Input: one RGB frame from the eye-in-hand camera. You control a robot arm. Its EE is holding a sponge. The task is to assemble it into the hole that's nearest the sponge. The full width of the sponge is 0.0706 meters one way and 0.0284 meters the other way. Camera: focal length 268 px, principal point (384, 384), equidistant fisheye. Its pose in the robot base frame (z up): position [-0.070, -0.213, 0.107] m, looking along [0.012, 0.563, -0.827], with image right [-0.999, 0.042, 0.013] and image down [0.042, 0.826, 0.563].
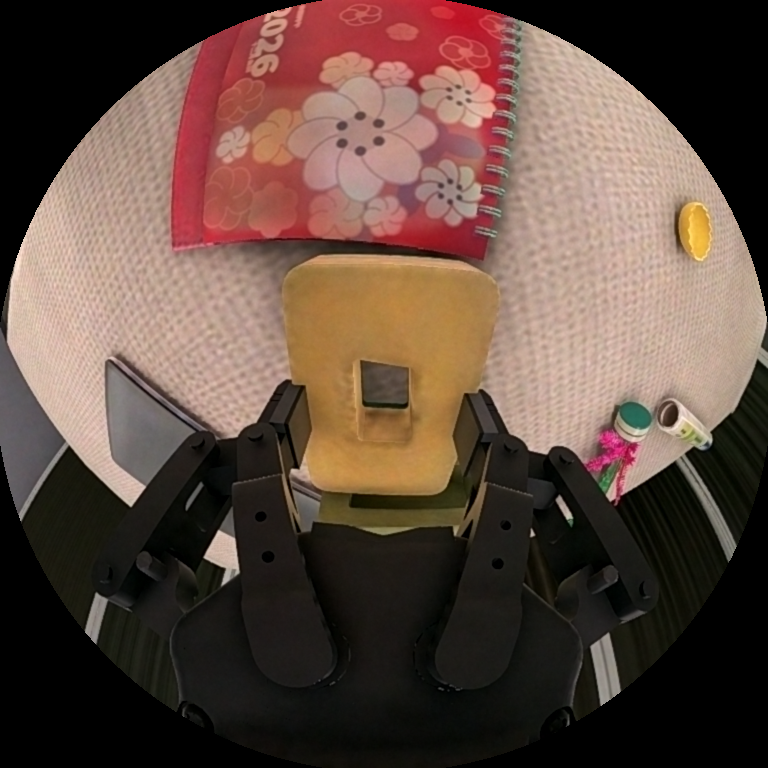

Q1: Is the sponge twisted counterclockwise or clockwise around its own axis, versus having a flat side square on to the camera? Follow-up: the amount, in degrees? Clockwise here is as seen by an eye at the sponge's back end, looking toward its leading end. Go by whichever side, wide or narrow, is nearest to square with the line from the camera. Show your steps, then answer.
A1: Across its leading end, its midline runs from (324, 471) to (433, 475)
Square to the camera, that would run from (324, 470) to (433, 476)
So it's rolled about 1° counterclockwise
So: 1 deg counterclockwise
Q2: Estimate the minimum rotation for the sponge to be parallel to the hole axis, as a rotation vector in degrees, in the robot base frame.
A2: [-1, 0, -2]
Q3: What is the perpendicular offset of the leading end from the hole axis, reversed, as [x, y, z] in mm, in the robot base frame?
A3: [-20.7, 2.4, 6.7]
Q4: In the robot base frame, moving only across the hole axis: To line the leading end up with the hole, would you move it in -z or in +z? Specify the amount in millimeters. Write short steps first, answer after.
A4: Move right ≈ 21.7 mm, along [-0.97, 0.11, 0.20]
Move away from the camera ≈ -2.3 mm, along [-0.20, 0.02, -0.98]
z: 21.7 × 0.2 + -2.3 × -0.98 = 6.6 mm
So: 6.6 mm +z
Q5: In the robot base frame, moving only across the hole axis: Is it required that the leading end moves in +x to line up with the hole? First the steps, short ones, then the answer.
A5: Move right ≈ 21.7 mm, along [-0.97, 0.11, 0.20]
Move away from the camera ≈ -2.3 mm, along [-0.20, 0.02, -0.98]
x: 21.7 × -0.97 + -2.3 × -0.2 = -20.6 mm
So: no
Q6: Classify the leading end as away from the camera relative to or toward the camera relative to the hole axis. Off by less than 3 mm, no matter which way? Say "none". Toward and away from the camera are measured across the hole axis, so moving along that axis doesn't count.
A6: none
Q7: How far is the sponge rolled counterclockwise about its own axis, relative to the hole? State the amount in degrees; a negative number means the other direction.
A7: -1
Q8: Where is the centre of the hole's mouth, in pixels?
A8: (416, 486)
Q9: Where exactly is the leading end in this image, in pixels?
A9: (379, 474)
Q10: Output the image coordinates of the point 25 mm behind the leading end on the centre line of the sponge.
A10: (380, 444)
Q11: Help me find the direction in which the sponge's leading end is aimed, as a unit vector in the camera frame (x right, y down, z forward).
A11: [-0.05, 0.83, 0.55]
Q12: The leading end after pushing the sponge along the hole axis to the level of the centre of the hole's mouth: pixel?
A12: (378, 475)
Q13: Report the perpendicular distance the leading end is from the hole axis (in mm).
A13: 21.8
